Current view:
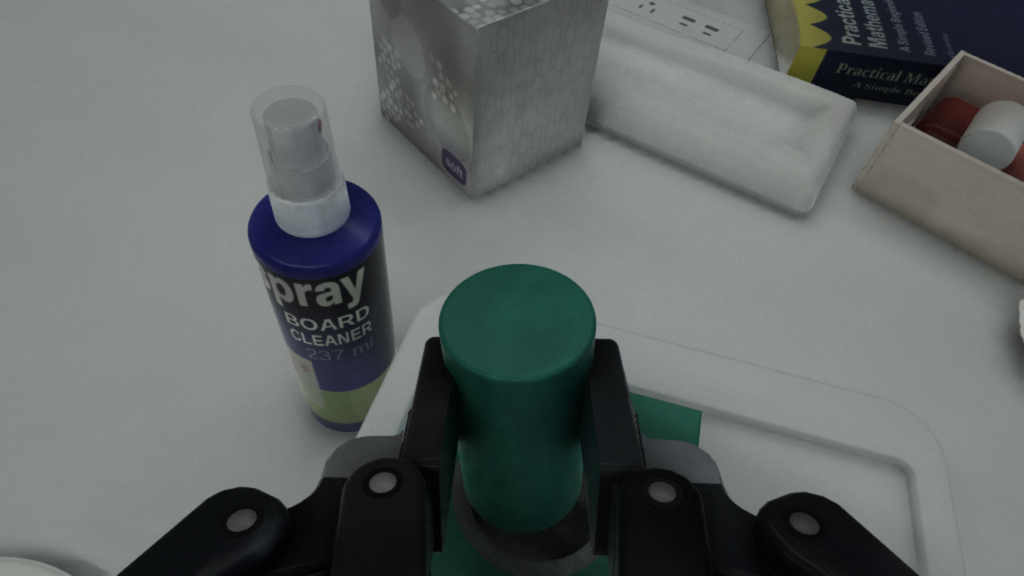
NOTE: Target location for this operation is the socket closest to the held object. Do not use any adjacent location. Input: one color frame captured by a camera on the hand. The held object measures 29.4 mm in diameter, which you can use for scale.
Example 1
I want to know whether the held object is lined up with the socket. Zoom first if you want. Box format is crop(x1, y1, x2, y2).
crop(370, 186, 760, 576)
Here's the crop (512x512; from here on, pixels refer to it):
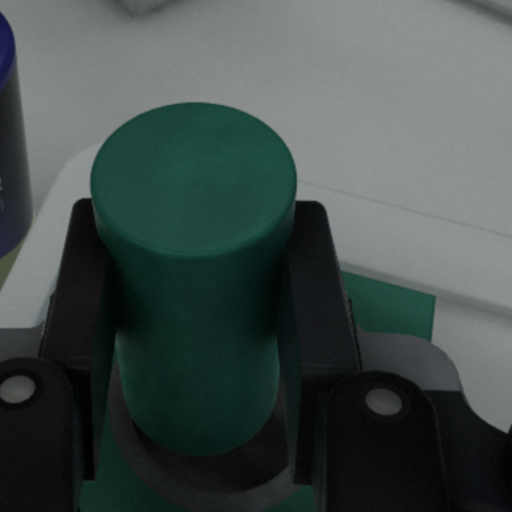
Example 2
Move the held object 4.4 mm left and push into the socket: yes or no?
No. That move goes the wrong way. Swing the held object's tail end 7° right and 5° toward the camera, pivoting on its bottom. Move the held object 4.4 mm right. Then guide it straight in.
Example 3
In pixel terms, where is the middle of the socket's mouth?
[220, 397]
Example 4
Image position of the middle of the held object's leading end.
[200, 382]
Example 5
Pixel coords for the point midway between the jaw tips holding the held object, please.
[200, 251]
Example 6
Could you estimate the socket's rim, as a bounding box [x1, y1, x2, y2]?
[129, 314, 310, 492]
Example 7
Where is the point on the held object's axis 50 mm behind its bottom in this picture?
[195, 215]
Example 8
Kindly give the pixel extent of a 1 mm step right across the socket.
5.3
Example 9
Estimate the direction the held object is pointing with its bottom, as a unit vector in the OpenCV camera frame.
[0.03, 0.70, 0.71]
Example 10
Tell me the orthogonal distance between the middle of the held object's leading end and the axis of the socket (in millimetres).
4.5 mm
